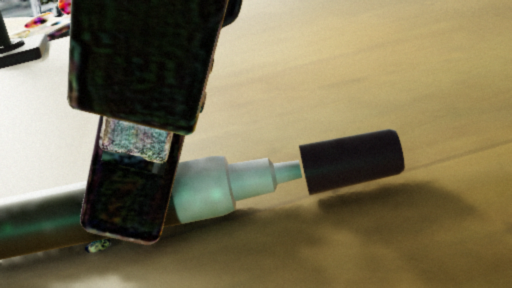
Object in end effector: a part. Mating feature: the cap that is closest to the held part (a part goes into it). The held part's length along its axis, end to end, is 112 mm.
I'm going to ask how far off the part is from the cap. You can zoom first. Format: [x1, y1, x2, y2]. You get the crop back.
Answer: [200, 90, 340, 230]
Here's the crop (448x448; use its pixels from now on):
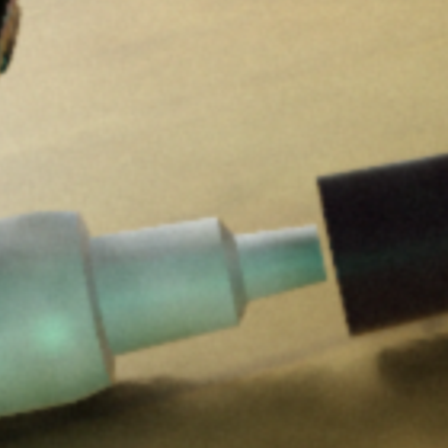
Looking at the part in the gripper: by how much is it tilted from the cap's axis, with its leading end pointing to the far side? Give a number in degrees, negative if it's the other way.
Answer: 1
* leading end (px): [321, 253]
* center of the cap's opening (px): [333, 257]
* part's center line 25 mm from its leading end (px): [44, 308]
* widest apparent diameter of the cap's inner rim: 134 px
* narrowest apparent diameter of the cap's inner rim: 2 px
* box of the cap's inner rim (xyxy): [319, 192, 347, 323]
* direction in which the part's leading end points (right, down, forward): [0.98, -0.20, -0.03]
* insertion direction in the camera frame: [0.98, -0.21, -0.05]
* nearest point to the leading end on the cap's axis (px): [323, 259]
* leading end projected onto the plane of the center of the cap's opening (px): [331, 250]
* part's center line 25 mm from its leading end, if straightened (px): [45, 311]
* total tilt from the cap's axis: 1°
